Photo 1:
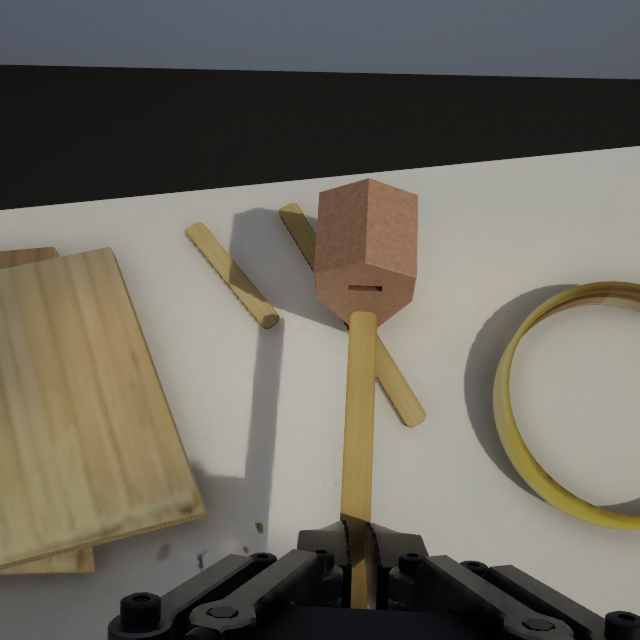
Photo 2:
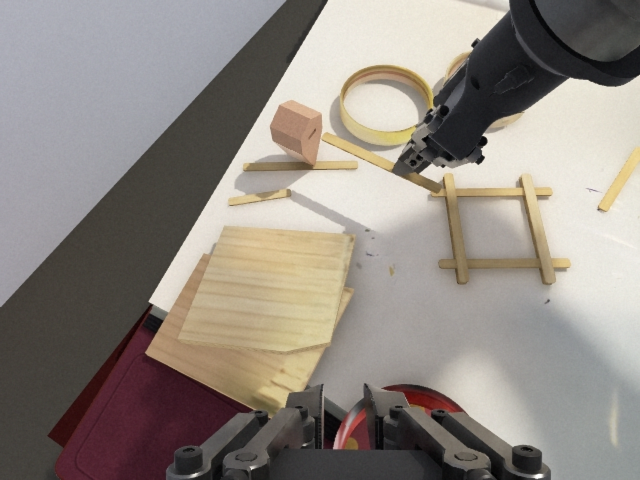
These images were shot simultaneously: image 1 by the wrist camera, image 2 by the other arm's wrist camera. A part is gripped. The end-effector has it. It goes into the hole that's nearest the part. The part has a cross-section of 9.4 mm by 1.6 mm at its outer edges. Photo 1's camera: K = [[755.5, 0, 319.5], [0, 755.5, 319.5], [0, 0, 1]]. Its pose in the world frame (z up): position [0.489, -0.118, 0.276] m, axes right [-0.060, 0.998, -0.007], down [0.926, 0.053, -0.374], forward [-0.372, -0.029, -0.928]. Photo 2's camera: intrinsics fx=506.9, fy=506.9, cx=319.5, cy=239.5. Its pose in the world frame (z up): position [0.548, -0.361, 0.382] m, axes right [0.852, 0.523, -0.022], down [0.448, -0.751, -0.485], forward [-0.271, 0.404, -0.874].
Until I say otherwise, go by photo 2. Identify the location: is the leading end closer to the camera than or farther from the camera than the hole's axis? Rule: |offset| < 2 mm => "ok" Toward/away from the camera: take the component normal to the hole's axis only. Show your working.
Photo 2: leading end at x=322, y=135, hole at x=312, y=134
Photo 1: leading end at x=363, y=312, hole at x=364, y=288
Let g be the gap along the axis, d the offset away from photo 2's camera, and s the offset downward in photo 2
s ≈ -2.9 mm
In photo 2 it looks 9.1 mm out along the axis: 0.93 g + 0.37 d = 9.1
In photo 1 it looks 0.0 mm across the axis (right is positive): 0.56 d - 0.83 s = 0.0
Solving: g = 11.5 mm, d = -4.3 mm
Answer: Closer
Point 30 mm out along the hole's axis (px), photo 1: x=361, y=368
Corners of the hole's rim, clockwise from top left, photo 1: x=347, y=285, x=382, y=286, x=381, y=291, x=347, y=290
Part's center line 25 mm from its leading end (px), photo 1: x=360, y=382
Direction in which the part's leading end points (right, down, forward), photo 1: [0.06, -0.93, 0.37]
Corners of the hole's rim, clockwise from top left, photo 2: x=315, y=128, x=315, y=131, x=308, y=140, x=308, y=137
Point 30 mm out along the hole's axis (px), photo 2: x=341, y=147
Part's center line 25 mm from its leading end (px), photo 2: x=347, y=146
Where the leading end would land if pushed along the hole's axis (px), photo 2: x=311, y=130
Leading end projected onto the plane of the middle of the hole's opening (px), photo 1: x=365, y=282
